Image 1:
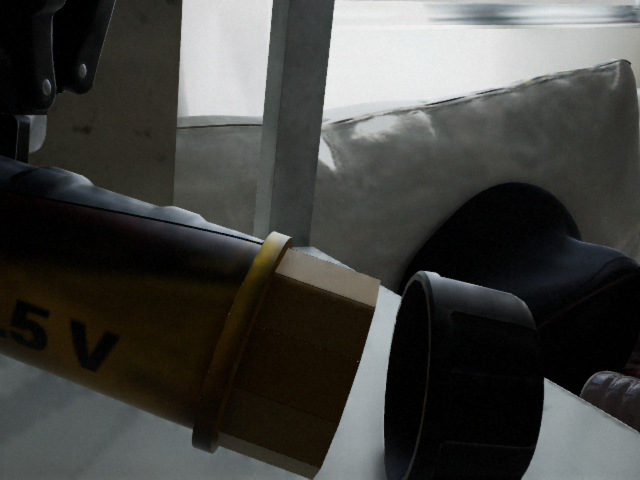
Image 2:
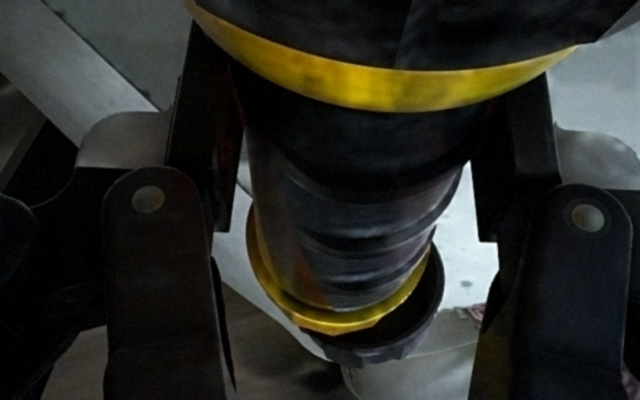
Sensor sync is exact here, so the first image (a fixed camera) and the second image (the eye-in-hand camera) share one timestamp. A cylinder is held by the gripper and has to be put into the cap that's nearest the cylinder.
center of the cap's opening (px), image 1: (403, 377)
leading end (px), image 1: (346, 374)
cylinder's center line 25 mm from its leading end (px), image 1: (242, 337)
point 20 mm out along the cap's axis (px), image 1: (321, 365)
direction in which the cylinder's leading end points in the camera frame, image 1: [0.94, 0.33, -0.04]
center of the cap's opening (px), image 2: (363, 273)
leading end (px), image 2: (334, 260)
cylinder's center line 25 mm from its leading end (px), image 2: (338, 232)
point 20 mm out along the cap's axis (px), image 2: (362, 244)
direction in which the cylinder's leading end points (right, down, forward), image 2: [-0.03, 0.38, 0.92]
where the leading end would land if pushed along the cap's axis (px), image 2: (336, 281)
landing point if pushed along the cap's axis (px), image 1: (411, 383)
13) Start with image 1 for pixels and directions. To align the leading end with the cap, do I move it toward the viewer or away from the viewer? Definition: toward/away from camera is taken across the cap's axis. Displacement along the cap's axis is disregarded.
away
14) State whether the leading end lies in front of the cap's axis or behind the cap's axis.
in front
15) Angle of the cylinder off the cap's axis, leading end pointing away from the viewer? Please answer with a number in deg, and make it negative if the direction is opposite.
-1.3
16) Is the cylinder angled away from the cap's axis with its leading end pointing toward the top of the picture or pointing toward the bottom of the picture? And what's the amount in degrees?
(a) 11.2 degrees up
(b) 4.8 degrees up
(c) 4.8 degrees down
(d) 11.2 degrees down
d
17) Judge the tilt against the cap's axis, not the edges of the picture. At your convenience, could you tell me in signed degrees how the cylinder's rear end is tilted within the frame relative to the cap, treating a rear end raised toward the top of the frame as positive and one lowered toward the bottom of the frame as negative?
+11.2°
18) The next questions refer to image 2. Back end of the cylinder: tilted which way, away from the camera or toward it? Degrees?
Toward the camera, 10.2°
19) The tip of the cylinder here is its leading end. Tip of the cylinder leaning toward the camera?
No
